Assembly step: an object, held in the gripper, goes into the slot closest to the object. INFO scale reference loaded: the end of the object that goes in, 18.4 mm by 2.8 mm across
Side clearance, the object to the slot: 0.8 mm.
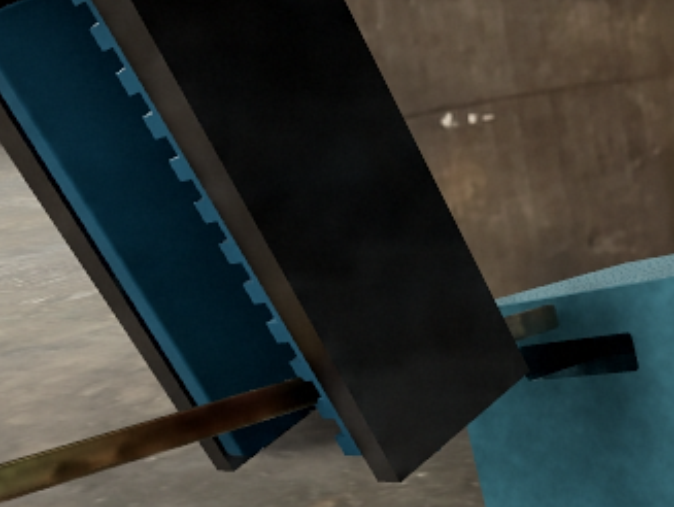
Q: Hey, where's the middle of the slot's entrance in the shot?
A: (576, 358)
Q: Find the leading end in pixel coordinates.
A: (548, 318)
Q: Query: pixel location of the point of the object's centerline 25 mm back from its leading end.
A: (352, 377)
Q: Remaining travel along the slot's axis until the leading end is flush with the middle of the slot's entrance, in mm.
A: 2.6 mm
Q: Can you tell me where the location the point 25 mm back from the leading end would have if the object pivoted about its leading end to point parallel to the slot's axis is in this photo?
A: (354, 377)
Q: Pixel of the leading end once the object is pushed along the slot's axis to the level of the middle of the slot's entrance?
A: (565, 313)
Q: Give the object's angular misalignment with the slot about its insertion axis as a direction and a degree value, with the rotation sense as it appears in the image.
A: anticlockwise 6 deg
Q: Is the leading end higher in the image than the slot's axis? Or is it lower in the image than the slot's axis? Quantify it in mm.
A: 5.3 mm higher
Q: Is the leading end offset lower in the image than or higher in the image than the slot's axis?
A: Higher
